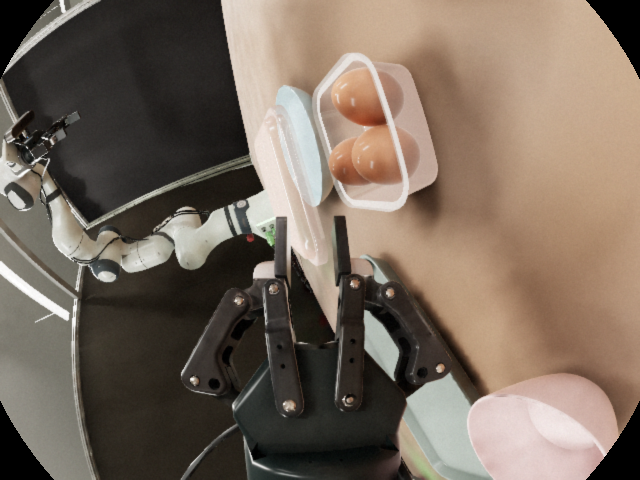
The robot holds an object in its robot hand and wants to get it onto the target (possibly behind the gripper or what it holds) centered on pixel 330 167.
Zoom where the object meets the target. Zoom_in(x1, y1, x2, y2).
zoom_in(210, 50, 430, 270)
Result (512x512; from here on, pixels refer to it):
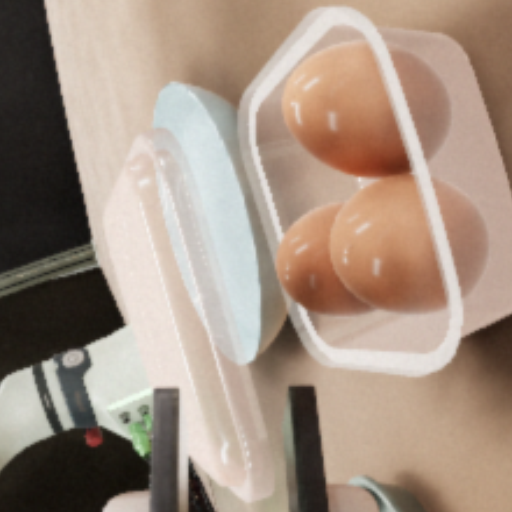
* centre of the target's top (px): x=281, y=273
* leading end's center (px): x=186, y=316
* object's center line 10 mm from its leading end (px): x=155, y=326
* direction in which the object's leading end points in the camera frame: [0.91, -0.34, 0.25]
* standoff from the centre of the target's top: 33.9 mm
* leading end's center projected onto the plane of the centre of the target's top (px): x=284, y=286

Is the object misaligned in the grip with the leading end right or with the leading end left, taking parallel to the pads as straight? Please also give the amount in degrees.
right, 68.3 degrees

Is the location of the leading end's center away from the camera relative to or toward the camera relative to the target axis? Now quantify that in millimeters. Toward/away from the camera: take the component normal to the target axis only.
away, 0.4 mm

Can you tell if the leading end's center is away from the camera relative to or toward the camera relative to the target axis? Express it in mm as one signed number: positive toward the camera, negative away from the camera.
-0.4

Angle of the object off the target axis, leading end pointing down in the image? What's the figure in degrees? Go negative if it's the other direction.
0.5

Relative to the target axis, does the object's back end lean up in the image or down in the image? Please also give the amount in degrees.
up, 0.5 degrees

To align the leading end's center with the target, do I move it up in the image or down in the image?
up

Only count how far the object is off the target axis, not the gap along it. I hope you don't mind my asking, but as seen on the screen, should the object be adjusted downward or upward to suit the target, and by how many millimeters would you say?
Upward, 4.3 mm
